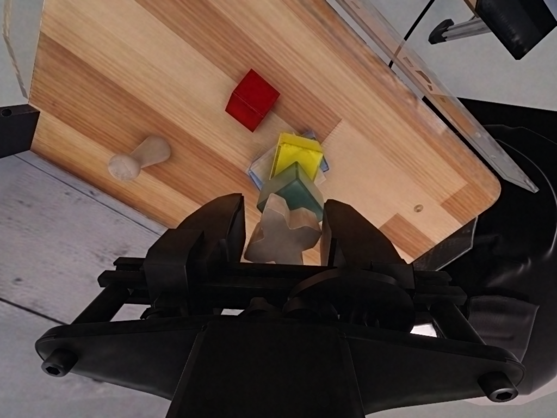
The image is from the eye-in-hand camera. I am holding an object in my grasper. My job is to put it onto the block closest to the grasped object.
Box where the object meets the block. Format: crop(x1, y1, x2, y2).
crop(170, 140, 320, 290)
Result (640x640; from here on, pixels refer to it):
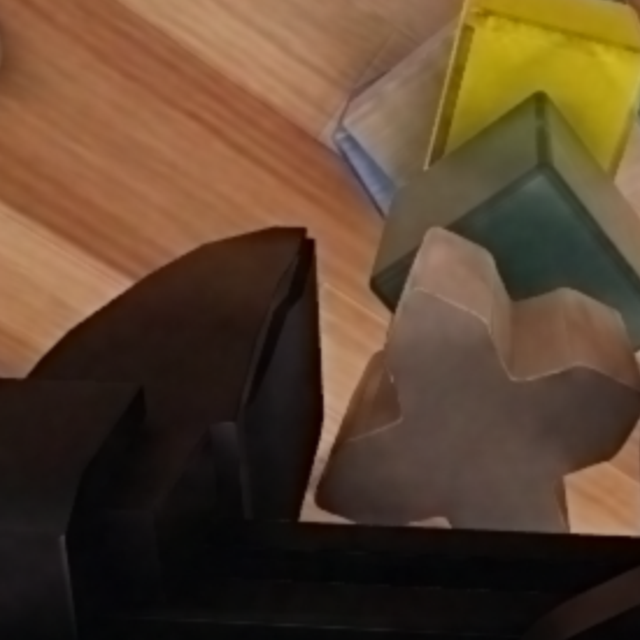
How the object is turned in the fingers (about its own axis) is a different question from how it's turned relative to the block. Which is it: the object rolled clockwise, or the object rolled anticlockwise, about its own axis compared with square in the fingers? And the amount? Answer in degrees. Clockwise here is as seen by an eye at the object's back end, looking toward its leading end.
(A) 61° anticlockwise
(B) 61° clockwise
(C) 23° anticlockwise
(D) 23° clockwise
D
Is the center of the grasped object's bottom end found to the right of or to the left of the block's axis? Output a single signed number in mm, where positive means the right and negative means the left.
-4.6
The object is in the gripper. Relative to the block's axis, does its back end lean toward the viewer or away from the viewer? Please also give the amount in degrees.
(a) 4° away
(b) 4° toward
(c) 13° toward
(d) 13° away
c
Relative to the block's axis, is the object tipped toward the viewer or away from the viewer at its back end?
Toward
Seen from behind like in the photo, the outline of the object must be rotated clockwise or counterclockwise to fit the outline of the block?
clockwise
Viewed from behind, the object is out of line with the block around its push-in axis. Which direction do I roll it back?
Clockwise
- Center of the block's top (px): (522, 310)
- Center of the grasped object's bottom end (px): (484, 358)
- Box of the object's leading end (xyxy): [347, 222, 626, 484]
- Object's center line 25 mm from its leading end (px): (478, 451)
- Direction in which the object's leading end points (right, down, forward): [0.04, -0.29, 0.96]
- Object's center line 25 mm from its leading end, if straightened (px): (478, 502)
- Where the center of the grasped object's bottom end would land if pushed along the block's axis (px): (486, 302)
